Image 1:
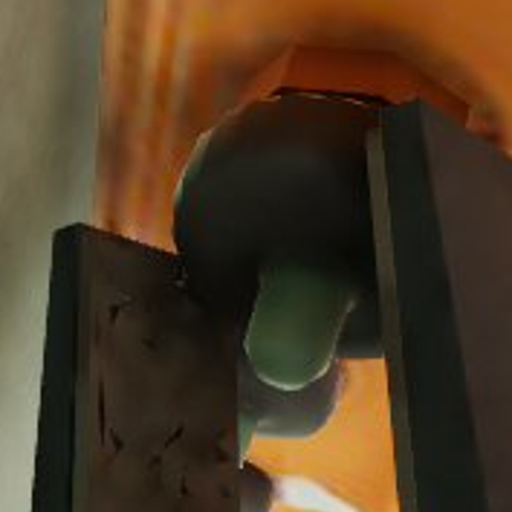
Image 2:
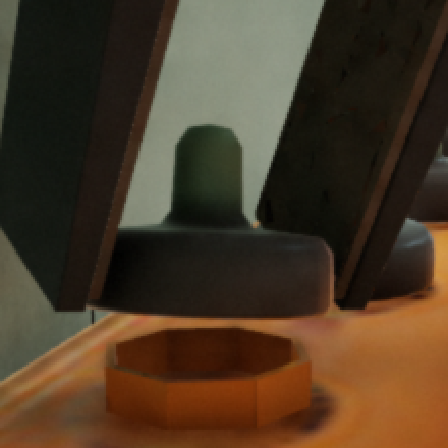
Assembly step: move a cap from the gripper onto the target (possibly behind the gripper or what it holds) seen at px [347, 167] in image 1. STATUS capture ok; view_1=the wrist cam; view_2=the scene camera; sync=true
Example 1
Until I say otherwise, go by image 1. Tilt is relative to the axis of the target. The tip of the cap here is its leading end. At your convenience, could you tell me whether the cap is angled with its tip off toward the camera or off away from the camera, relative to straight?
Away
